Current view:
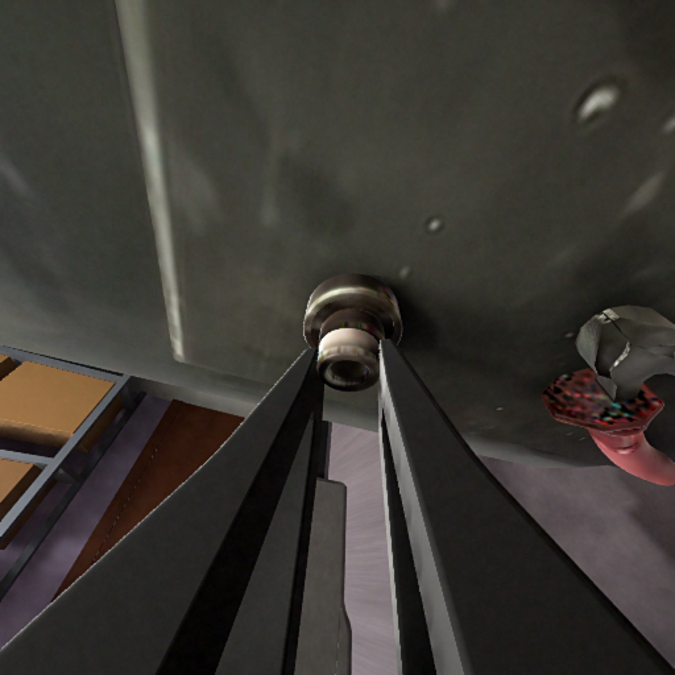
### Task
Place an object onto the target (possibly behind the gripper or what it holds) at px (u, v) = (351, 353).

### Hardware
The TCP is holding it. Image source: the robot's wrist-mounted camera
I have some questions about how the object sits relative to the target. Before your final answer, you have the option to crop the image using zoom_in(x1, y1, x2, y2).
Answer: zoom_in(300, 270, 440, 410)
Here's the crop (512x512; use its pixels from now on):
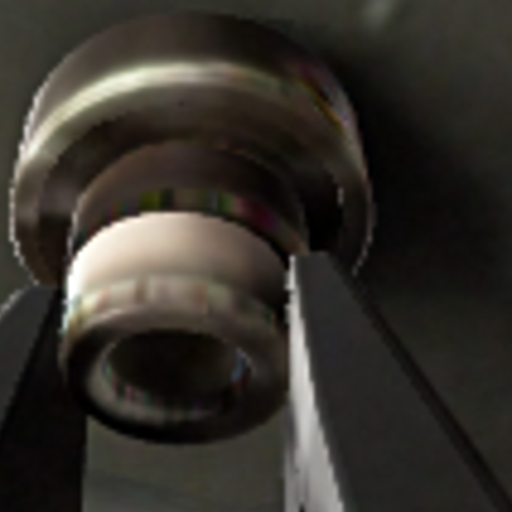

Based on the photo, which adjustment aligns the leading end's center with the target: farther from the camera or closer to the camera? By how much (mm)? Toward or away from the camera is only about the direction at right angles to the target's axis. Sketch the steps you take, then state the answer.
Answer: Leading end at (180, 285), target at (187, 303)
Gap along the axis ≈ 0.9 mm
Pushed straight on, it lands at (180, 276)
Its miss has a component of 26.6 px closer to the camera
Scale that way ≈ 9.01 px/mm
Offset = 26.6 / 9.01 = 3.0 mm
=> farther, 3.0 mm

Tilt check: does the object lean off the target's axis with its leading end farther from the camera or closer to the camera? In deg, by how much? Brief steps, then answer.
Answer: Leading end at (180, 285)
10 mm back along its center line: (174, 398)
If it were straight, that would be at (177, 399)
The difference has a component of 0.4 px closer to the camera
At about 9.04 px/mm, that's 0.4 / 9.04 = 0.0 mm
Its tail end leans asin(0.0 / 10) = 0° that way
=> 0°

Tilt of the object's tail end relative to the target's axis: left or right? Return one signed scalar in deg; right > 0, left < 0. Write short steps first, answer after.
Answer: Leading end at (180, 285)
10 mm back along its center line: (174, 398)
If it were straight, that would be at (177, 399)
The difference has a component of 2.6 px left
At about 15.43 px/mm, that's 2.6 / 15.43 = 0.2 mm
Its tail end leans asin(0.2 / 10) = 1° that way, so its leading end points right
=> -1
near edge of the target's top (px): (189, 210)
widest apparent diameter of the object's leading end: 220 px
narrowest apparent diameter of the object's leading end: 149 px
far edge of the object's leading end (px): (178, 354)
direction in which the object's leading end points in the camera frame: [0.07, -0.70, 0.71]
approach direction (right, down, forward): [0.06, -0.71, 0.71]
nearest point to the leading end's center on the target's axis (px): (186, 312)
